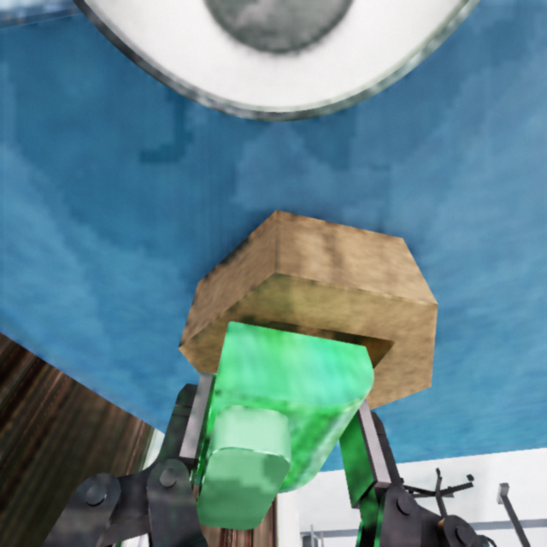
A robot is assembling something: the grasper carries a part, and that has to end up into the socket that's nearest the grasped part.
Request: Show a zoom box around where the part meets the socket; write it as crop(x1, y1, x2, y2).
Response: crop(140, 210, 460, 530)
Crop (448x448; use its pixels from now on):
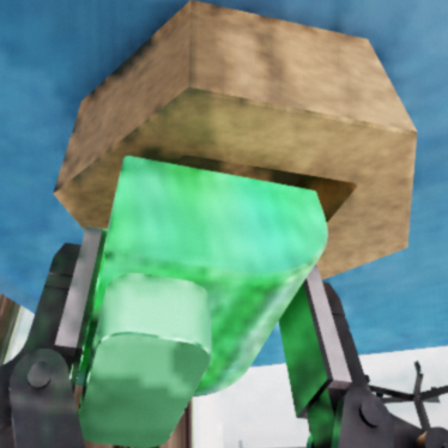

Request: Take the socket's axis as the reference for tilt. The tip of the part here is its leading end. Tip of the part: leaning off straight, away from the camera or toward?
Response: Away

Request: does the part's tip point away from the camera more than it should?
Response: yes

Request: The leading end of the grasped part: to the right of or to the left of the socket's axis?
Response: Left

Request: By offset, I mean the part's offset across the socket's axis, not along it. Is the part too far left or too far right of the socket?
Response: left

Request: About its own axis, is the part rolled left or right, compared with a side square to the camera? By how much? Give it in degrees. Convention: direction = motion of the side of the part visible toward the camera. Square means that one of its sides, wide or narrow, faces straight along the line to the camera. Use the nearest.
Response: Right, 15°

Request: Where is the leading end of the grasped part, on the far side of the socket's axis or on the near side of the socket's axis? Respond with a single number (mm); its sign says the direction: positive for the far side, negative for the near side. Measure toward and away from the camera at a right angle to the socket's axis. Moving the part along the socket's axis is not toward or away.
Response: -10.7

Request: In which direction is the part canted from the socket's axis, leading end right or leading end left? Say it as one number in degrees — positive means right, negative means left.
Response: -1

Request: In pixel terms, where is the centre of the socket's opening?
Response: [241, 223]

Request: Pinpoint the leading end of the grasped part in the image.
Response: [196, 241]

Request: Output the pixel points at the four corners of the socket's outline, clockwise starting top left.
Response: [181, 153], [360, 184], [284, 274], [145, 255]

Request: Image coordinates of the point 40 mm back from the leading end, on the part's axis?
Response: [198, 365]

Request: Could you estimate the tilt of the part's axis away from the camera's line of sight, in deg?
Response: 51°

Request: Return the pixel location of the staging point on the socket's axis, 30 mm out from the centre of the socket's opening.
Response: [248, 304]

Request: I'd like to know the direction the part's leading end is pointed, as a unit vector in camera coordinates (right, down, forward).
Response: [0.01, -0.52, 0.85]

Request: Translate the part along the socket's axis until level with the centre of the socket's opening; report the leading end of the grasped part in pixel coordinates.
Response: [196, 208]

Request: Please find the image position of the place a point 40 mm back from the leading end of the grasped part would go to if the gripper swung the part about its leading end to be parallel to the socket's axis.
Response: [196, 375]

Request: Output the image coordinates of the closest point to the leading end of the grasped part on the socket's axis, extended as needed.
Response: [243, 255]
